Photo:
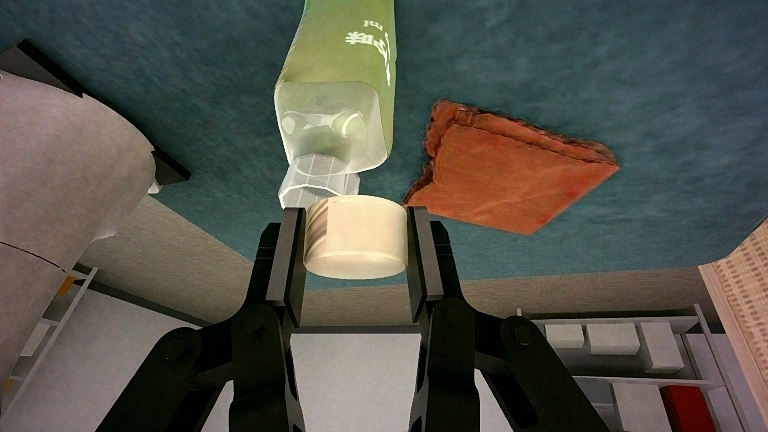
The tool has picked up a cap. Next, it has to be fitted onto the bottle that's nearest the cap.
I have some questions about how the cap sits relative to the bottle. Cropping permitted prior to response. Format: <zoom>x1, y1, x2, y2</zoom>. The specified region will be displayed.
<zoom>230, 10, 560, 340</zoom>
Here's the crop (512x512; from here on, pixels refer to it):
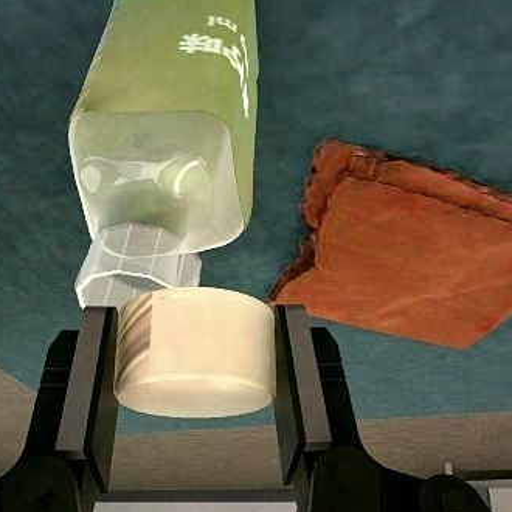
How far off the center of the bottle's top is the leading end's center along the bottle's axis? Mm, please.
10.1 mm
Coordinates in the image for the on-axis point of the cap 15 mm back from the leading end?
(196, 380)
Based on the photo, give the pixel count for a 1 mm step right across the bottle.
3.6
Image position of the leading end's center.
(197, 322)
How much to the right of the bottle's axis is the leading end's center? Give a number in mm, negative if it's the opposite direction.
16.4
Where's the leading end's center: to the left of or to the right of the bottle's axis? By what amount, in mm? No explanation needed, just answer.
16.4 mm right
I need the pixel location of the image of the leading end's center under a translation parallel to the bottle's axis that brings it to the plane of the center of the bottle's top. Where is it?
(202, 289)
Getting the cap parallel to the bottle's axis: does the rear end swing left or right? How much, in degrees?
8 degrees left
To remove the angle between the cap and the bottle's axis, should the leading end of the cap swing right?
yes
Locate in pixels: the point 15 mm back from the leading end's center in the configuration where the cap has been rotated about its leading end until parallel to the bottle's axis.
(188, 376)
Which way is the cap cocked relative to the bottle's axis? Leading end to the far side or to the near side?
near side
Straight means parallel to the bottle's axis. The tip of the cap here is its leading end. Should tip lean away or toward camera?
away
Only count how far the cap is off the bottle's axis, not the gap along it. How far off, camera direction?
15.2 mm too close to the camera.
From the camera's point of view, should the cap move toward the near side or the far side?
Toward the far side.
